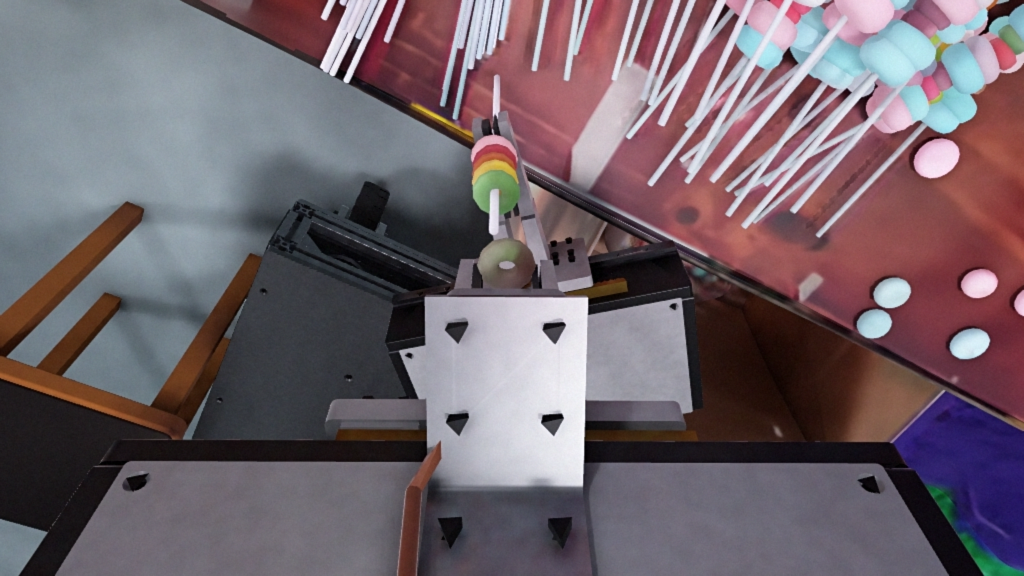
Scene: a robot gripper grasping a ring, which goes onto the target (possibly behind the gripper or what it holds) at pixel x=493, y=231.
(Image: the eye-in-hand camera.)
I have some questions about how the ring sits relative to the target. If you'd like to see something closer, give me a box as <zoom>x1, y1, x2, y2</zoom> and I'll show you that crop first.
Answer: <zoom>450, 200, 550, 300</zoom>
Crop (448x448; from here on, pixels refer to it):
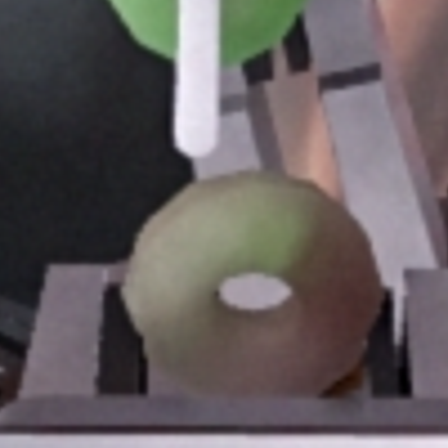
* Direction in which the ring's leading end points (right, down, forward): [0.00, -0.56, 0.83]
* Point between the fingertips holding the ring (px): x=253, y=351
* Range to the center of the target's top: 22.4 cm
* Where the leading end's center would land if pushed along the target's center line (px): x=255, y=145
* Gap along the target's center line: 1.73 cm
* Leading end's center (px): x=253, y=263
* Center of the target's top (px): x=195, y=140
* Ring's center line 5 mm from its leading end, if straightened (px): x=253, y=300

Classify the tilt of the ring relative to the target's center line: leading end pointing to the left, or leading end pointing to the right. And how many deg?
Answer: 0.2° left

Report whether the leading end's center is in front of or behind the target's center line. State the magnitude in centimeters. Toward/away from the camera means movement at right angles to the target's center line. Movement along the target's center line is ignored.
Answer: 0.02 cm behind

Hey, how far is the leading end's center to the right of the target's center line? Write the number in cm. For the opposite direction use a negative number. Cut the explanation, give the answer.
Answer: 0.46
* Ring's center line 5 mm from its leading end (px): x=253, y=300
